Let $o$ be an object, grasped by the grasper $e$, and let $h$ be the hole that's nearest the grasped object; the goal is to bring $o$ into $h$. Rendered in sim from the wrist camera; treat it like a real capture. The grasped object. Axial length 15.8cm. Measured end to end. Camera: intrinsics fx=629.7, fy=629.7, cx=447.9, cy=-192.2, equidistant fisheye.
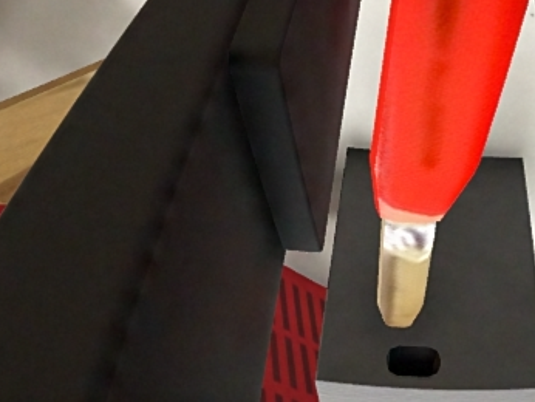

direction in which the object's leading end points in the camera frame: [-0.08, 0.96, 0.27]
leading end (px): (398, 319)
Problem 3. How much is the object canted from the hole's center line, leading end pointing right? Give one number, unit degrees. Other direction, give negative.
+1
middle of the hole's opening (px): (413, 361)
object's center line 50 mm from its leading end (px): (408, 177)
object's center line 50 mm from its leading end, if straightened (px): (412, 197)
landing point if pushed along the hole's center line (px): (395, 345)
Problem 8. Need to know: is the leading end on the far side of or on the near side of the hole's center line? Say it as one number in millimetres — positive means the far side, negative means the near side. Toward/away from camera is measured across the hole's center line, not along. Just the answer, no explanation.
+4
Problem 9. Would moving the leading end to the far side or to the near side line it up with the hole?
near side
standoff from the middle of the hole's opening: 17 mm
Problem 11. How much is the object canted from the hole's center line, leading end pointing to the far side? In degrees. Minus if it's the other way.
-4
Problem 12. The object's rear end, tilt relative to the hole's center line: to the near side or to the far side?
far side
